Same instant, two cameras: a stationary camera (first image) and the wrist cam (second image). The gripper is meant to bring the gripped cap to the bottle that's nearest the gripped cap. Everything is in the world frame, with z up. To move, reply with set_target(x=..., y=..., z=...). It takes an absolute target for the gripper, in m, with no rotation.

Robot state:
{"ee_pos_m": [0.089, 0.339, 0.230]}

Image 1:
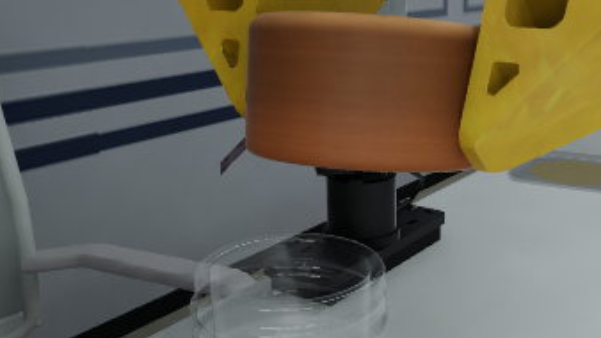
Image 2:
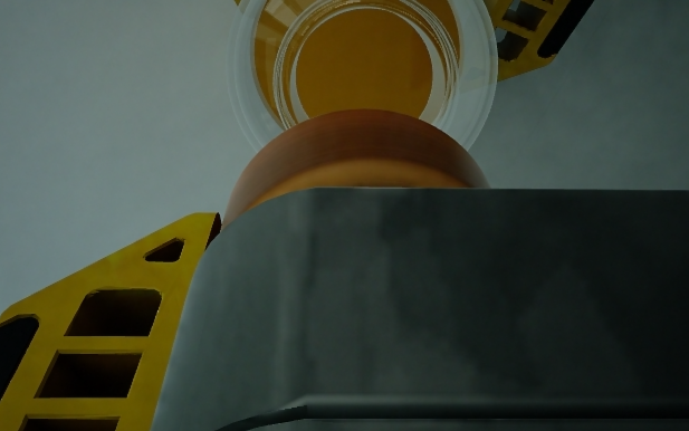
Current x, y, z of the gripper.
[0.089, 0.339, 0.230]

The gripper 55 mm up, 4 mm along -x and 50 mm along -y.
set_target(x=0.085, y=0.289, z=0.285)
